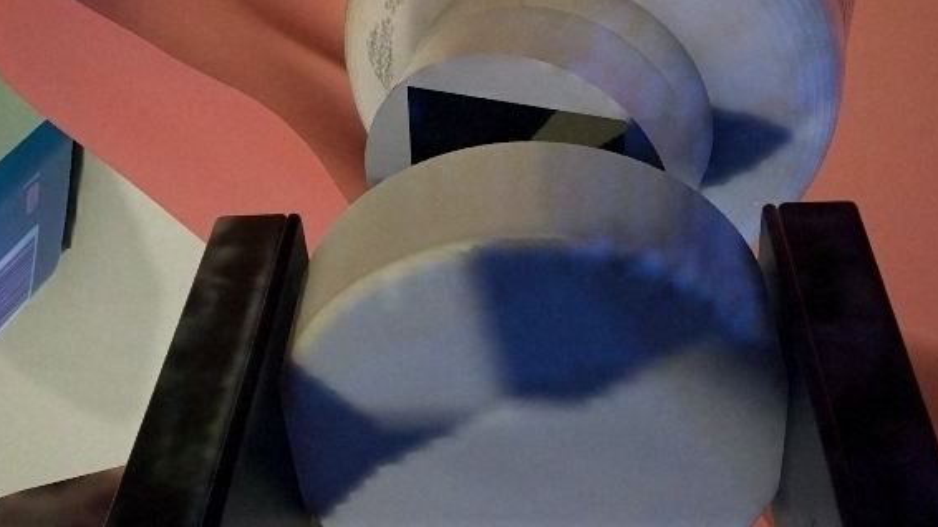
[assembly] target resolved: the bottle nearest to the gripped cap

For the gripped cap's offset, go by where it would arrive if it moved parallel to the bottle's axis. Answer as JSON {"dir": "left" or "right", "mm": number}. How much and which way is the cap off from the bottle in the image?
{"dir": "right", "mm": 6.9}
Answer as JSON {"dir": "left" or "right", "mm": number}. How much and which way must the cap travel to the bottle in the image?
{"dir": "left", "mm": 6.9}
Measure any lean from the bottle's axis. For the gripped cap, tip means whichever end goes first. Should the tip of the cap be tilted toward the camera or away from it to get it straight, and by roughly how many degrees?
Toward the camera, 5°
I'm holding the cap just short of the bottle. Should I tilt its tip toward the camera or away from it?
Toward the camera.
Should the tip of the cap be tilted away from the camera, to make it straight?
No
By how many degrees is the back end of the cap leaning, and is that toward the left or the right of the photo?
15°, toward the right.
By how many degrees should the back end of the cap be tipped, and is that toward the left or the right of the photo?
15°, toward the left.
